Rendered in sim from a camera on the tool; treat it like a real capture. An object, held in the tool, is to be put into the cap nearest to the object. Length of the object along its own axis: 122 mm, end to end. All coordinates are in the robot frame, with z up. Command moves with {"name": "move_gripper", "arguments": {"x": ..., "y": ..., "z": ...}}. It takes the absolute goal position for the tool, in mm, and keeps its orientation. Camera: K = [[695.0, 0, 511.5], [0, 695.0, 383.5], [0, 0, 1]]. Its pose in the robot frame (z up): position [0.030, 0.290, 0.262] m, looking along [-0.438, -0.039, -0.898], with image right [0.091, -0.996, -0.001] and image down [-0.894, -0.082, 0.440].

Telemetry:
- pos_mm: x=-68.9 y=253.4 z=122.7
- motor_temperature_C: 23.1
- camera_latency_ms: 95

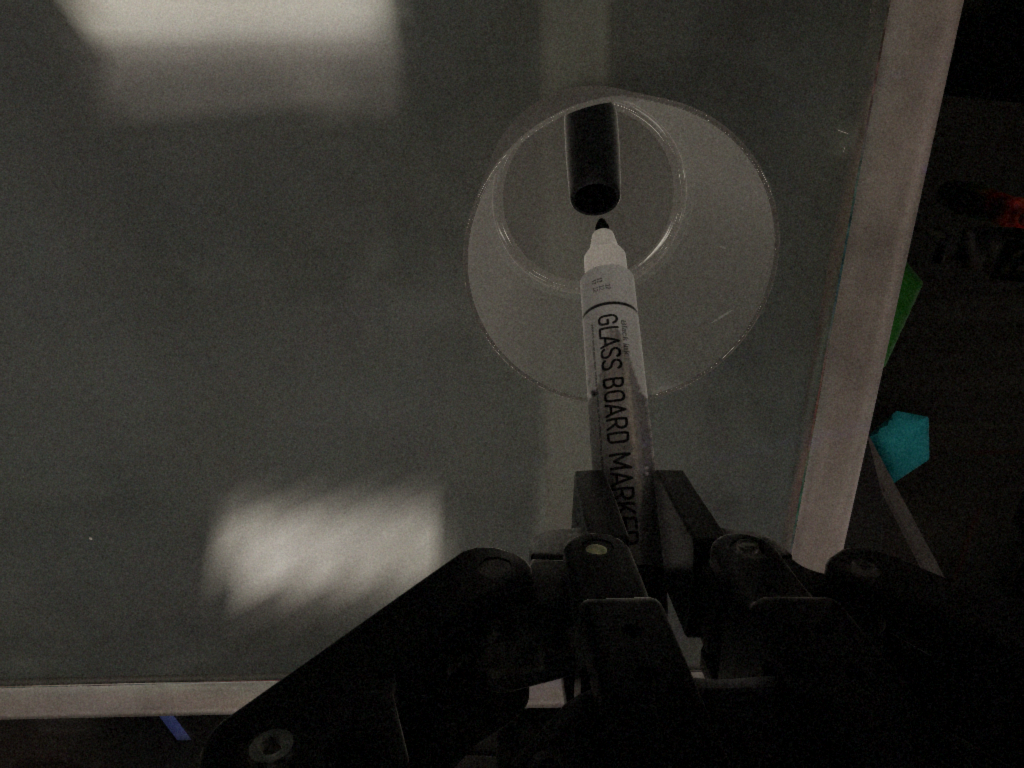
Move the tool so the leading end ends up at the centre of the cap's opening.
{"name": "move_gripper", "arguments": {"x": -64.4, "y": 255.1, "z": 114.8}}
